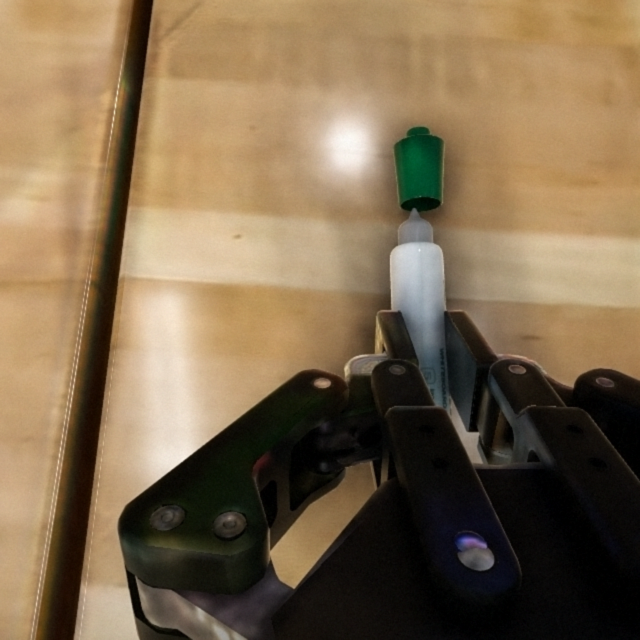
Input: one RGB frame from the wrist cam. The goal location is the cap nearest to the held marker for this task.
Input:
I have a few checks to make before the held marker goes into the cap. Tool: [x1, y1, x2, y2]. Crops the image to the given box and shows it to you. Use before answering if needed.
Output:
[300, 150, 500, 350]
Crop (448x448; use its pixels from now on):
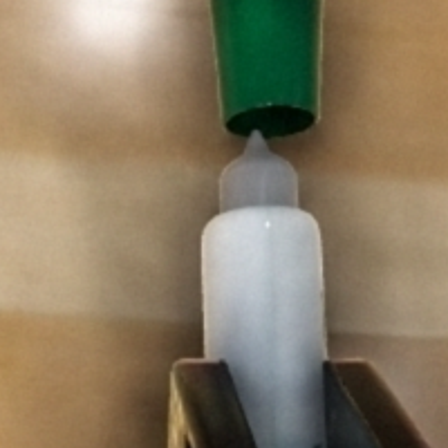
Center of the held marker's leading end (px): [255, 131]
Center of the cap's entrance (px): [270, 122]
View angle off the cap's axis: 69°
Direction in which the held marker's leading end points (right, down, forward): [0.00, -0.97, 0.22]
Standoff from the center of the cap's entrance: 3 mm
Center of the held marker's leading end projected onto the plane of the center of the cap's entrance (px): [255, 115]
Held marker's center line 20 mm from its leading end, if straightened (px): [259, 257]

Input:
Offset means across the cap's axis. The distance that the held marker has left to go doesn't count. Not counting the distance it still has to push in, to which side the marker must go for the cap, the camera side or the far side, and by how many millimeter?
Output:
To the far side, 3 mm.

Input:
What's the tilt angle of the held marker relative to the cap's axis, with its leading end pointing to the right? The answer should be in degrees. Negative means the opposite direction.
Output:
-1

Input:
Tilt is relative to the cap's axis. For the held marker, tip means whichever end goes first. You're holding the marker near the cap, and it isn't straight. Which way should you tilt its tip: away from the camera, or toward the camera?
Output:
toward

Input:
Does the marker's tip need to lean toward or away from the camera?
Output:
It needs to lean toward the camera.
